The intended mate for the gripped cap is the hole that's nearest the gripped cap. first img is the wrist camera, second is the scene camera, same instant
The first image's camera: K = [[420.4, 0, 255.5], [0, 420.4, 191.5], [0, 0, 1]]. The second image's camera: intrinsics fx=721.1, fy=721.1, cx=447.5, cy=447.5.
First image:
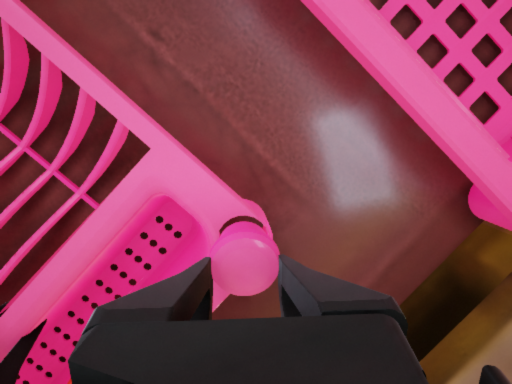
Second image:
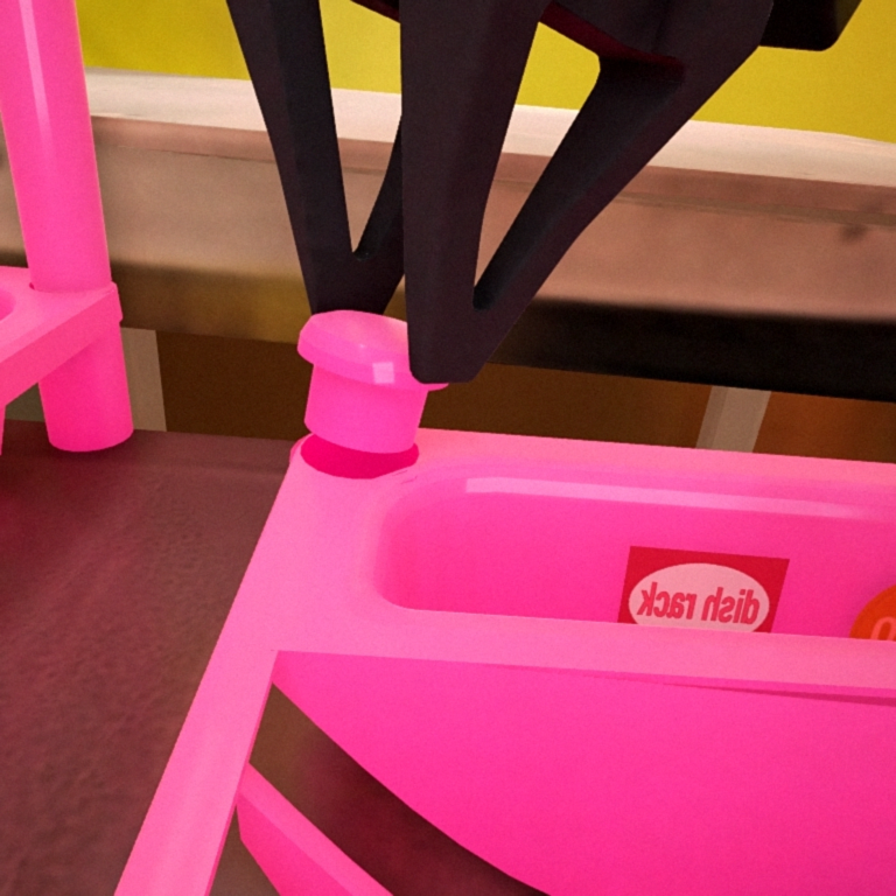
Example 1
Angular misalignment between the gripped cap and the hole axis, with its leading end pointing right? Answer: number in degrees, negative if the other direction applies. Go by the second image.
-10.2
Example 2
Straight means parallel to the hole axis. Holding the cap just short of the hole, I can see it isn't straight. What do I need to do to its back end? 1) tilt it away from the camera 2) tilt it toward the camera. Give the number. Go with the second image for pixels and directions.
2
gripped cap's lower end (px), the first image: (243, 243)
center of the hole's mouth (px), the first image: (242, 240)
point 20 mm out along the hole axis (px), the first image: (244, 254)
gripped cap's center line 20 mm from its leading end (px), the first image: (245, 268)
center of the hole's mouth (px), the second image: (360, 450)
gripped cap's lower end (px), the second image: (360, 430)
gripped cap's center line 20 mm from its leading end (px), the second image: (381, 333)
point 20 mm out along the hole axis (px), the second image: (363, 358)
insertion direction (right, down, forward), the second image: [-0.08, 0.88, 0.46]
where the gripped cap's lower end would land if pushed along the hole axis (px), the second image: (359, 450)
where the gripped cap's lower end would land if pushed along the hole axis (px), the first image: (243, 240)
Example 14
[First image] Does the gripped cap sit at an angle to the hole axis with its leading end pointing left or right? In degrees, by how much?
right, 2.0 degrees
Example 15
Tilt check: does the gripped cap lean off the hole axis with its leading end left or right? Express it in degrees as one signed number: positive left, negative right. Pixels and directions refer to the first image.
-2.0
